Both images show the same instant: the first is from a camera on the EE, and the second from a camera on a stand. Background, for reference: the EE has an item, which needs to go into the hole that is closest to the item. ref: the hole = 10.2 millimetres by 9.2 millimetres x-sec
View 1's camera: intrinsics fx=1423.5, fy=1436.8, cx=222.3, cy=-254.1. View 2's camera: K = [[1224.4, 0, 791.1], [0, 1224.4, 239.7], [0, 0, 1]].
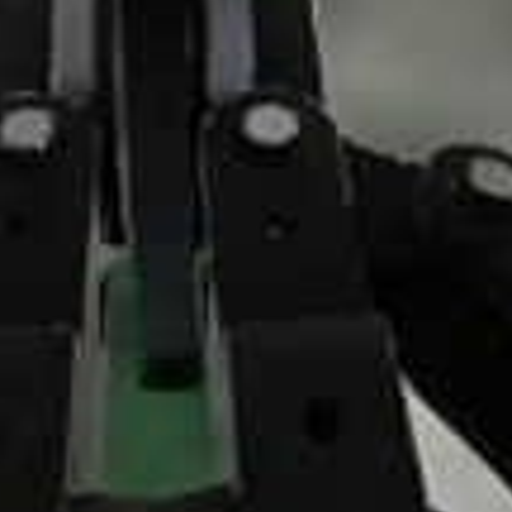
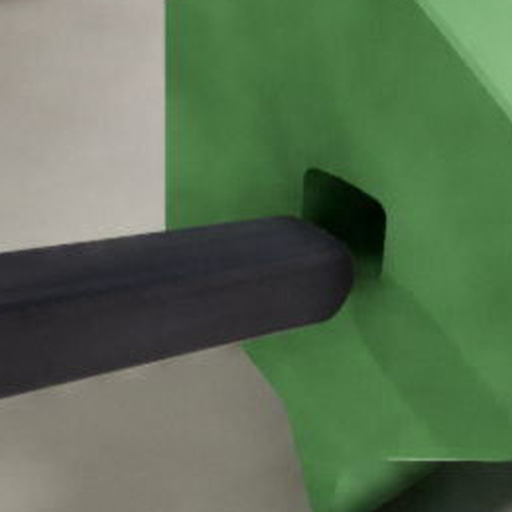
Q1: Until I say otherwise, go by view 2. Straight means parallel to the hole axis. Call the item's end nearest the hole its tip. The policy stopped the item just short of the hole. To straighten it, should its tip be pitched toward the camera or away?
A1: Its tip should be pitched toward the camera.

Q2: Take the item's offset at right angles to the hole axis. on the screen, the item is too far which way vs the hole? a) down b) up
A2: a

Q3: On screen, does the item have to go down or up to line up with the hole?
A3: Up

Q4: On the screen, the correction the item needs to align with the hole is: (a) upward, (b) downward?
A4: (a) upward

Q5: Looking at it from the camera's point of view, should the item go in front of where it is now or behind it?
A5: front

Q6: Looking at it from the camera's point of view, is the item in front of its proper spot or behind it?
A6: behind

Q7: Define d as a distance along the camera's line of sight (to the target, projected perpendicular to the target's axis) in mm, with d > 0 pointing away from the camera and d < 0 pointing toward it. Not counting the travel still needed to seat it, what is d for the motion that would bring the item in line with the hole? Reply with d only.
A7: -2

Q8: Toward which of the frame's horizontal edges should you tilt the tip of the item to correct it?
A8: Toward the top edge

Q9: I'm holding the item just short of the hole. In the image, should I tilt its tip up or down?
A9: Up
